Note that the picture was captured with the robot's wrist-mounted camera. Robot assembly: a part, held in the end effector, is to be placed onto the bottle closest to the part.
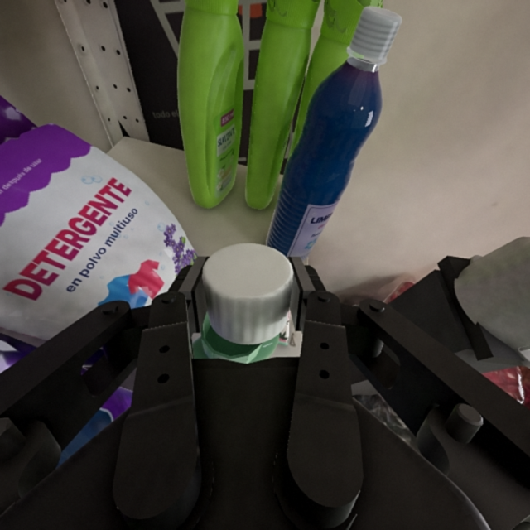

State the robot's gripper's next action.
Tilt the part's back end 8° to the right and 16° nearer to the camera, pivoting on its leading end. Shift the part 6.9 mm to the left and 5.8 mm nearer to the camera. Then push it straight on.
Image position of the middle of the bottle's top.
(234, 323)
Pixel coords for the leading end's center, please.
(248, 311)
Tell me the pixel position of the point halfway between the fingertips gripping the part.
(249, 275)
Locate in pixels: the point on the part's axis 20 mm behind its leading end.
(248, 285)
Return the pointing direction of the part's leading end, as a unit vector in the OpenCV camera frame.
[-0.04, 0.77, 0.64]
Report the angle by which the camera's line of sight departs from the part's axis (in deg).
39
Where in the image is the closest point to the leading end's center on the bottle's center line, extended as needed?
(234, 319)
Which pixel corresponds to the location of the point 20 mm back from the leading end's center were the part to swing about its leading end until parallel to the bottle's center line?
(252, 295)
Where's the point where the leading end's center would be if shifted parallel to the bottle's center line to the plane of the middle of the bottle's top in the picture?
(247, 315)
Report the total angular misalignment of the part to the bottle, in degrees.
18
